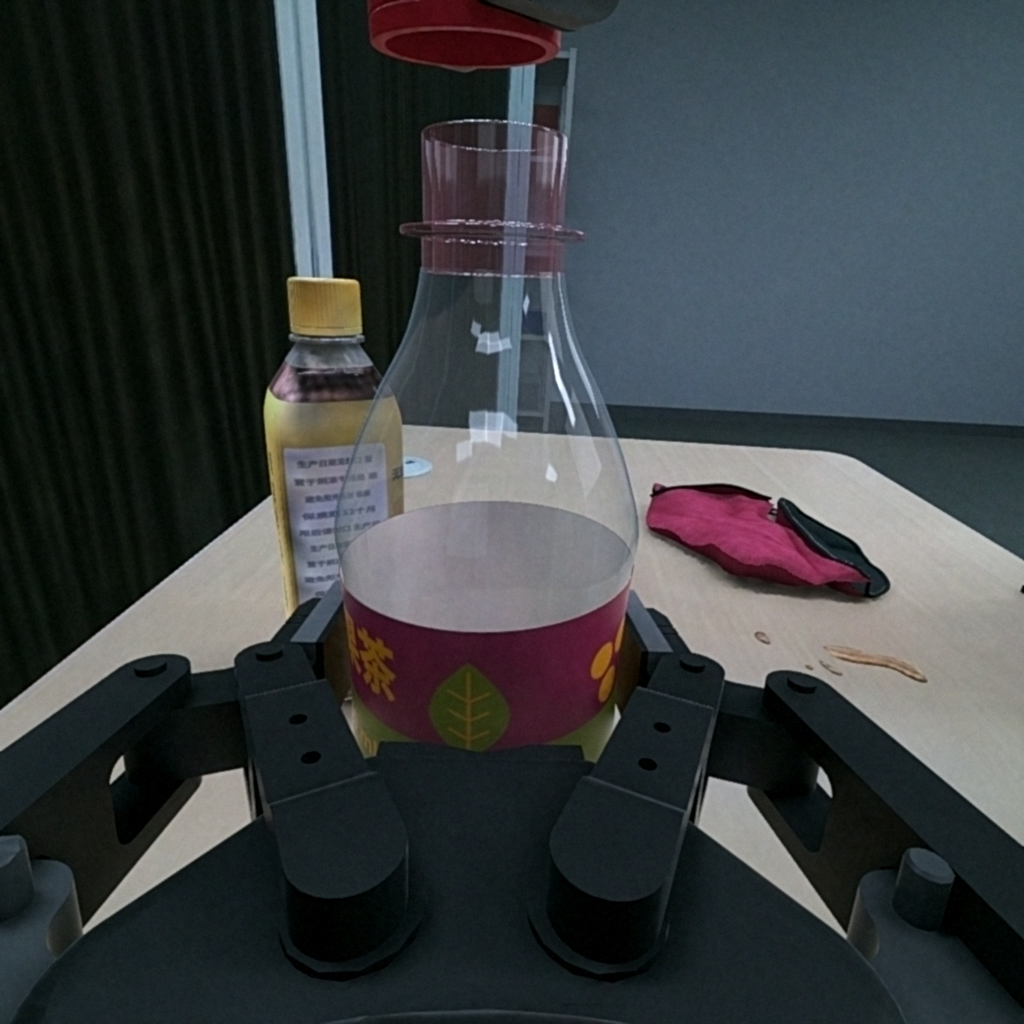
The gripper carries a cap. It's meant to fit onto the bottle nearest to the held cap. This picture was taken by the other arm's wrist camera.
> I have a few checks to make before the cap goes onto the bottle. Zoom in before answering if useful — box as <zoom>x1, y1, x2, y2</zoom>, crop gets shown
<zoom>210, 0, 570, 360</zoom>
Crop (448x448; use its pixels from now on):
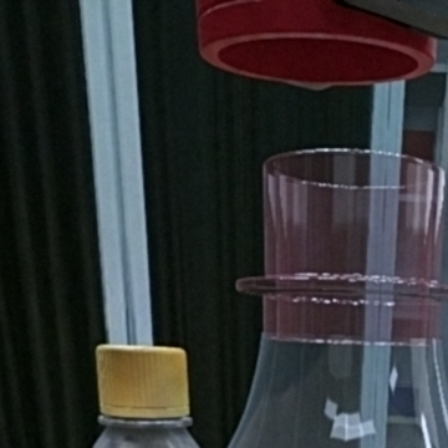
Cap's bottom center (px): (318, 62)
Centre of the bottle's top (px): (355, 169)
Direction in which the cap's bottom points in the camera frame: [-0.03, 0.88, 0.48]
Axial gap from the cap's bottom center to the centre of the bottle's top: 11 mm
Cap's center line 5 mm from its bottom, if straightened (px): (319, 13)
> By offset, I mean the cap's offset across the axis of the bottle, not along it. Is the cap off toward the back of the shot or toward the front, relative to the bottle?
Toward the front
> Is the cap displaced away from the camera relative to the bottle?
No
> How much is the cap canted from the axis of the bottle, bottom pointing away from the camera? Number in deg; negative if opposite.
6.0
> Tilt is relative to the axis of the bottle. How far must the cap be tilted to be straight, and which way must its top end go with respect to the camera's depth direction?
6.0 degrees, top end away from the camera
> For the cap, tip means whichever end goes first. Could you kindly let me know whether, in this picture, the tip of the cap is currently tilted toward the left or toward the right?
The tip is tilted toward the right.
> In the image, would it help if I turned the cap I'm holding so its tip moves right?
No
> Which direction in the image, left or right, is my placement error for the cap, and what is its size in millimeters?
Left, 5 mm
